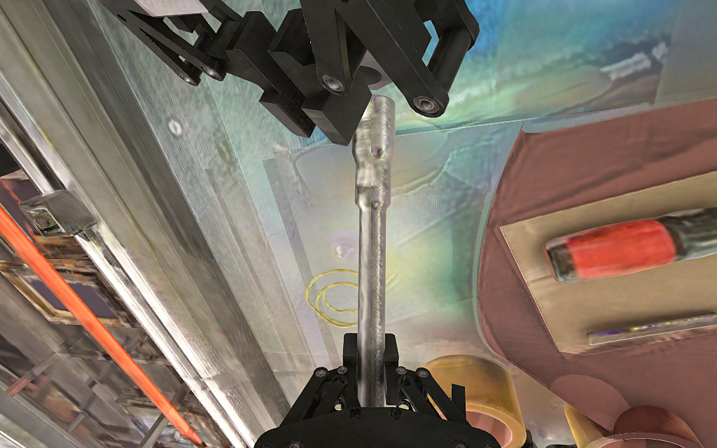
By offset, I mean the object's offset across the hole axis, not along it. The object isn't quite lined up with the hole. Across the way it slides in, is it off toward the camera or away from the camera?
toward
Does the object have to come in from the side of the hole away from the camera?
No
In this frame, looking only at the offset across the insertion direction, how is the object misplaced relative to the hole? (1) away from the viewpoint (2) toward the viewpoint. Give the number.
2
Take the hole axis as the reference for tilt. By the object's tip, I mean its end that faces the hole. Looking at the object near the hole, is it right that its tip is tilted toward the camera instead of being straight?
No
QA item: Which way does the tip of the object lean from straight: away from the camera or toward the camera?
The tip leans 7.0° away from the camera.
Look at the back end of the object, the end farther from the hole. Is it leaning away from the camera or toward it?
Toward it
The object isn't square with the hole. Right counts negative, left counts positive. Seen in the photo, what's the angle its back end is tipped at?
-3.4°
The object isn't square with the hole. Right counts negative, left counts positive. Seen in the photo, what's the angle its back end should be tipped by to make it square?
3.4°
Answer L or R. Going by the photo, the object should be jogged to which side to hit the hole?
L
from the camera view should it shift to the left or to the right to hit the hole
to the left
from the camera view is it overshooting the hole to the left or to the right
to the right
